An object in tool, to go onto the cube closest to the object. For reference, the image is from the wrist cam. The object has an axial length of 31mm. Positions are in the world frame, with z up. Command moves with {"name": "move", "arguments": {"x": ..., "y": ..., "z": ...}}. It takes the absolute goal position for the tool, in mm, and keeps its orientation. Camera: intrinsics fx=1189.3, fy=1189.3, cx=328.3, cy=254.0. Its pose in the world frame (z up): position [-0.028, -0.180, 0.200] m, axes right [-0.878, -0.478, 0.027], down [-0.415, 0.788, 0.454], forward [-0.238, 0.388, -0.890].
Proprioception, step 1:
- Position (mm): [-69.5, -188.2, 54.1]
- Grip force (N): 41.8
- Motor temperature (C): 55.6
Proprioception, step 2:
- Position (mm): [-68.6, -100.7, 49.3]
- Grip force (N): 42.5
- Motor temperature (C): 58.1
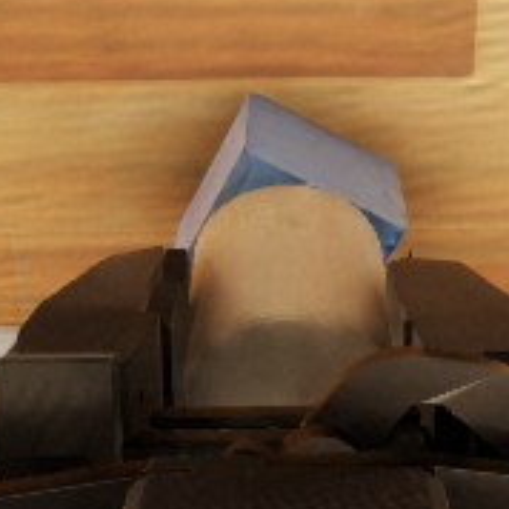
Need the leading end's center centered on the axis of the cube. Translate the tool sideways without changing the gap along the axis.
{"name": "move", "arguments": {"x": -70.6, "y": -96.3, "z": 49.3}}
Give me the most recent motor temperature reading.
58.1 C
